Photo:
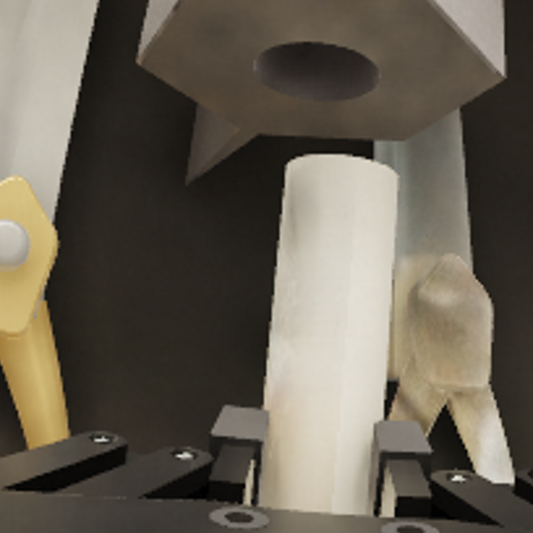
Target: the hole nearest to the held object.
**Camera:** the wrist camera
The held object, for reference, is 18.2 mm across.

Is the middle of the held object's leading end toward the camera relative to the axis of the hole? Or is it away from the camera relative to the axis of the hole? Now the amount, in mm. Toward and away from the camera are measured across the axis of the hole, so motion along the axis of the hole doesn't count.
3.8 mm away
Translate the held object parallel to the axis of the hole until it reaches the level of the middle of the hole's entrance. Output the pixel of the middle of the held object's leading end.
[348, 86]
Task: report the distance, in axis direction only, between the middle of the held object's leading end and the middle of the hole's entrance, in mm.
15.7
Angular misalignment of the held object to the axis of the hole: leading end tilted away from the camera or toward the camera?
toward
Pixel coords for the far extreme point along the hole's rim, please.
[315, 101]
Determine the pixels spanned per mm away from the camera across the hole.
2.8
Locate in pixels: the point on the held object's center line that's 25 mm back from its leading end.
[329, 323]
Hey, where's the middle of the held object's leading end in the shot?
[342, 171]
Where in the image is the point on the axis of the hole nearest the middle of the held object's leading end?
[308, 160]
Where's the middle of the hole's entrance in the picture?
[316, 73]
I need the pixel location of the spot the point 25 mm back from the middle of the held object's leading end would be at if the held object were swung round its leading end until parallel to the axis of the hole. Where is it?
[331, 322]
